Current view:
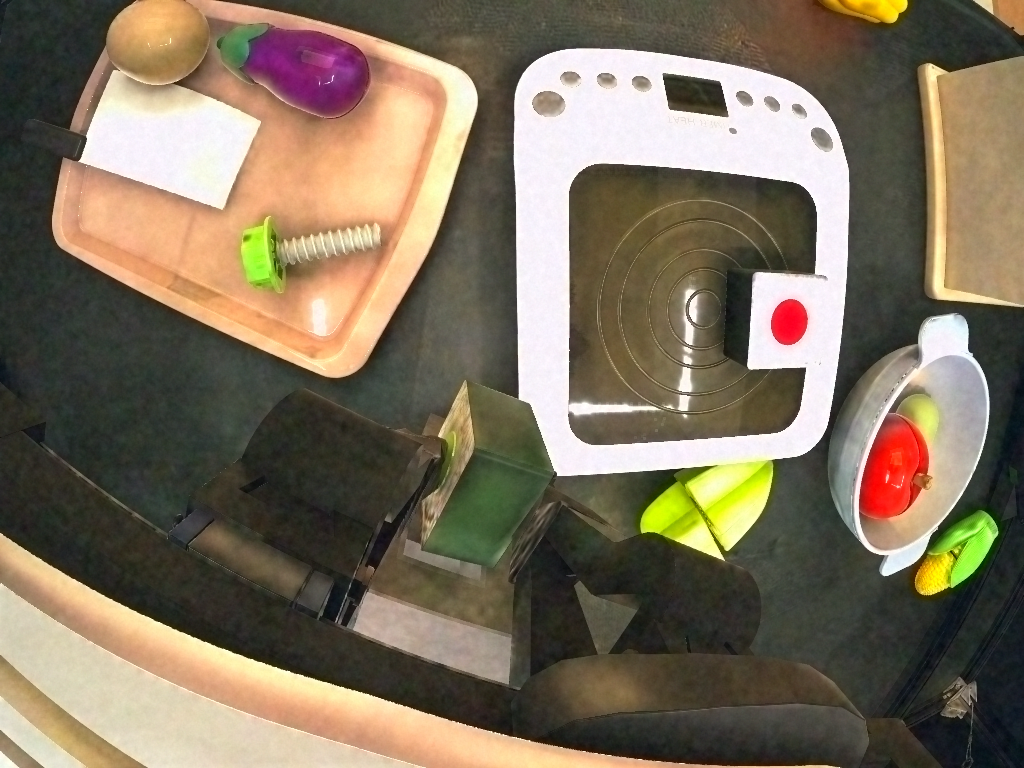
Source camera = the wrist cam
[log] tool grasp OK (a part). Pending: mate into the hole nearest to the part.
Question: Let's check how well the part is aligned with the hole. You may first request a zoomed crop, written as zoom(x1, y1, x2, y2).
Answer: zoom(320, 320, 570, 570)
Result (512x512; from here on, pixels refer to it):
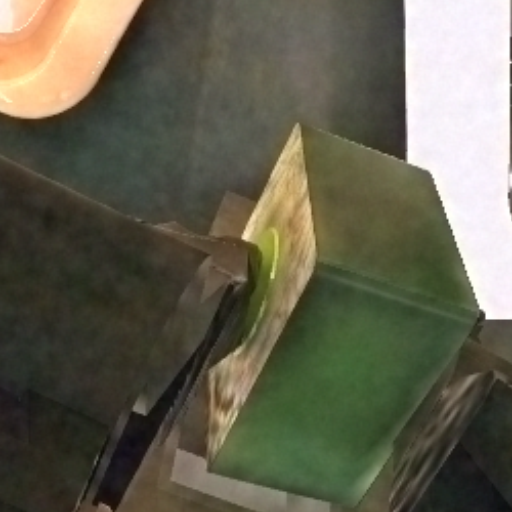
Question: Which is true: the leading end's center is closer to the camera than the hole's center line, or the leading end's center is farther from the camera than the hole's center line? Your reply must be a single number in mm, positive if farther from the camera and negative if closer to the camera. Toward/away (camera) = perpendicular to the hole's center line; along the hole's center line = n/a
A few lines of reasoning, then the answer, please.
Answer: Leading end at (273, 405), hole at (261, 431)
Gap along the axis ≈ 5.2 mm
Pushed straight in, it lands at (261, 432)
Its miss has a component of 0.5 px closer to the camera
Scale that way ≈ 3.54 px/mm
Offset = 0.5 / 3.54 = 0.1 mm
Final answer: -0.1
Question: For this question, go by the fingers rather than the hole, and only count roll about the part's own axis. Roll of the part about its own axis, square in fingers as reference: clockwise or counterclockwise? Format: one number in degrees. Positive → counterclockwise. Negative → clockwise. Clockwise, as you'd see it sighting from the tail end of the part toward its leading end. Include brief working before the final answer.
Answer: Across its leading end, its midline runs from (205, 386) to (339, 423)
Square in the fingers, that would run from (207, 376) to (339, 433)
So it's rolled about 12° counterclockwise
Final answer: 12
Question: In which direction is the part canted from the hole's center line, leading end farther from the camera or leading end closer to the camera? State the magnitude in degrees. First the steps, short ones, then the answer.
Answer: Leading end at (273, 405)
30 mm back along its center line: (358, 250)
If it were straight, that would be at (351, 235)
The difference has a component of 8.6 px closer to the camera
At about 2.62 px/mm, that's 8.6 / 2.62 = 3.3 mm
Its tail end leans asin(3.3 / 30) = 6° that way, so its leading end points farther from the camera
Final answer: 6 degrees farther
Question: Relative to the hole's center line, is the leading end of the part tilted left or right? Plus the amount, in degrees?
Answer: 3 degrees left
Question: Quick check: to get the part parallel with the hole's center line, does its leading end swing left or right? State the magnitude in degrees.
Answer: 3 degrees right
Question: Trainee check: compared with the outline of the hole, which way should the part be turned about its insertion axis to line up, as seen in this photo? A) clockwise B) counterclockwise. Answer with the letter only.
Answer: A
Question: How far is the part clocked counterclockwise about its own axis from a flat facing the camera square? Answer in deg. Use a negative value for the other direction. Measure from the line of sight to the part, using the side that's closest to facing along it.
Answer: 21
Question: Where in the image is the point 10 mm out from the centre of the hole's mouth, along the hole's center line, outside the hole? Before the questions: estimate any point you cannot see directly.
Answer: (284, 380)
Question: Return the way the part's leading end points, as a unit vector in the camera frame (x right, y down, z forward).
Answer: [-0.44, 0.83, 0.35]
